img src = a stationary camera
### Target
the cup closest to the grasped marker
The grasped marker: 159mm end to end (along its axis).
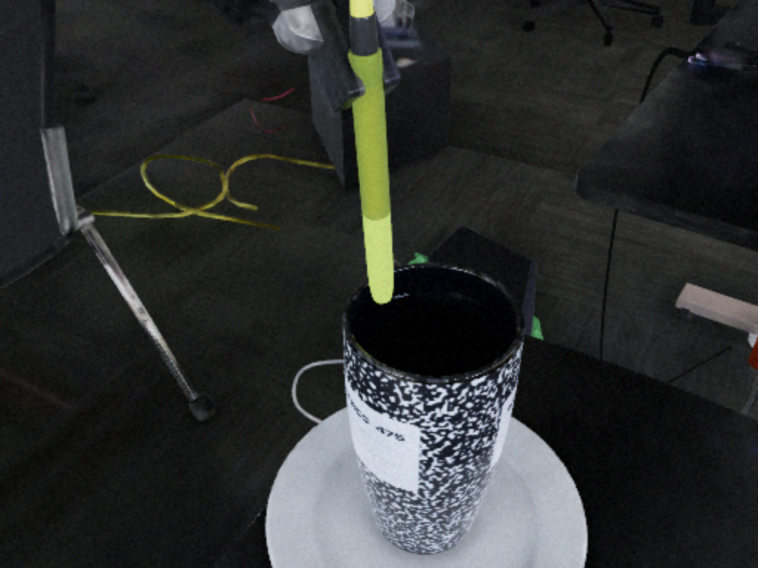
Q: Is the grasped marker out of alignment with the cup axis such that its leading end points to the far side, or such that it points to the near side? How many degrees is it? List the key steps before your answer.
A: If it were straight, the grasped marker would be seen about 51° from end-on
It's seen about 48° from end-on
Its tail end leans 51 - 48 = 3° to the near side, so its leading end points to the far side
So: 3° to the far side
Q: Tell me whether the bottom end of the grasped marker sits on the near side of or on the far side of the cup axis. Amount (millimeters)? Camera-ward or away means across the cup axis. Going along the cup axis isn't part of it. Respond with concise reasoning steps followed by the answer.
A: Leading end at (382, 298), cup at (433, 315)
Gap along the axis ≈ 3.0 mm
Pushed straight in, it lands at (382, 303)
Its miss has a component of 10.8 px to the far side
Scale that way ≈ 1.33 px/mm
Offset = 10.8 / 1.33 = 8.1 mm
So: 8.1 mm to the far side
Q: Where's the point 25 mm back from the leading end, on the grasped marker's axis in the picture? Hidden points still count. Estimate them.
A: (379, 258)
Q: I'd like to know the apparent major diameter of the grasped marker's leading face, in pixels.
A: 19
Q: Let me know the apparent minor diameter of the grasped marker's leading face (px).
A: 13
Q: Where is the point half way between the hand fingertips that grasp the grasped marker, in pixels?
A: (367, 96)
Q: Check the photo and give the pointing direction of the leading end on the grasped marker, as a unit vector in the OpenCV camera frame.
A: [0.06, 0.75, 0.65]
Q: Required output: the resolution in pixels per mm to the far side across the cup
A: 1.4
